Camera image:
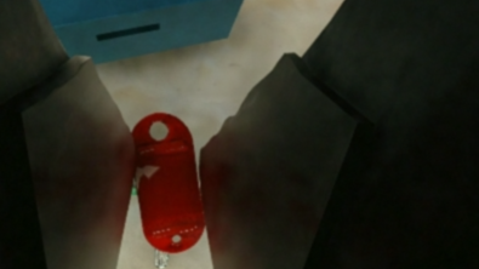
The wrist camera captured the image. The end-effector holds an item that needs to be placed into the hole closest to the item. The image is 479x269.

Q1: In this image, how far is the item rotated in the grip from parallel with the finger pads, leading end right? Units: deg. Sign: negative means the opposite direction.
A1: -12

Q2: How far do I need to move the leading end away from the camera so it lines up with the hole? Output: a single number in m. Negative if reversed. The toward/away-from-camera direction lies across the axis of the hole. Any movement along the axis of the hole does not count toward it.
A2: 0.001

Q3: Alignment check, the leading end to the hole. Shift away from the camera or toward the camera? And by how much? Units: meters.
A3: away, 0.001 m

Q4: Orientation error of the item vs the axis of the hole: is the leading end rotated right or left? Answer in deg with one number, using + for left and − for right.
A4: -5

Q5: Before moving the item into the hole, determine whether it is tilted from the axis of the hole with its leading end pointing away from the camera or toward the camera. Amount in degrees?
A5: toward, 11°
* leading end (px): [155, 112]
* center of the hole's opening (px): [128, 32]
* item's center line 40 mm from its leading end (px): [174, 226]
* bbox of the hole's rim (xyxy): [95, 23, 159, 41]
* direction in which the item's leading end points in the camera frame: [-0.16, -0.99, -0.02]

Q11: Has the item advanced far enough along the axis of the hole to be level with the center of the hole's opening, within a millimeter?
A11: no
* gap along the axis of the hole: 0.033 m
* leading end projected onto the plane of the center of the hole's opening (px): [134, 29]
